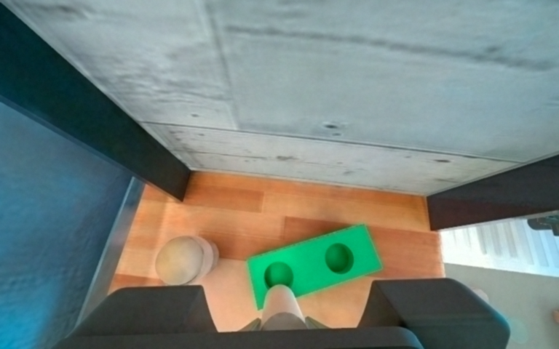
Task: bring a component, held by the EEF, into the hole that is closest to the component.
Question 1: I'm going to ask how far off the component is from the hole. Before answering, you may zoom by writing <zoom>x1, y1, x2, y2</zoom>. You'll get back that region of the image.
<zoom>210, 189, 370, 349</zoom>
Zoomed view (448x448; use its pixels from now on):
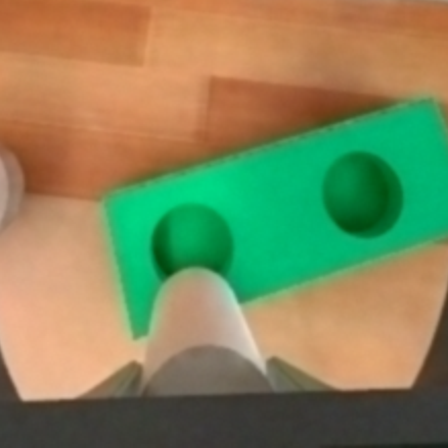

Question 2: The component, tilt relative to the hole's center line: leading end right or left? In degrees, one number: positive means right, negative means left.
-1

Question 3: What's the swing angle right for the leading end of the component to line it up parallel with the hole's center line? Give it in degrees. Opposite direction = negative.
1

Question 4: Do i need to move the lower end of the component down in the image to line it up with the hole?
No

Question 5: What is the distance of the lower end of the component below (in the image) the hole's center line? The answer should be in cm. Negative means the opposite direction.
2.05

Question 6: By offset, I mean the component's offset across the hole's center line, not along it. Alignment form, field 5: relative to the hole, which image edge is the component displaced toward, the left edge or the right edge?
Right edge
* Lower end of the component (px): (195, 315)
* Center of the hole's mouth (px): (192, 248)
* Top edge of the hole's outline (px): (192, 202)
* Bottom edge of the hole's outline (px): (192, 295)
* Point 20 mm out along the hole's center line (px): (192, 257)
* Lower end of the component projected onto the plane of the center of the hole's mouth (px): (195, 312)
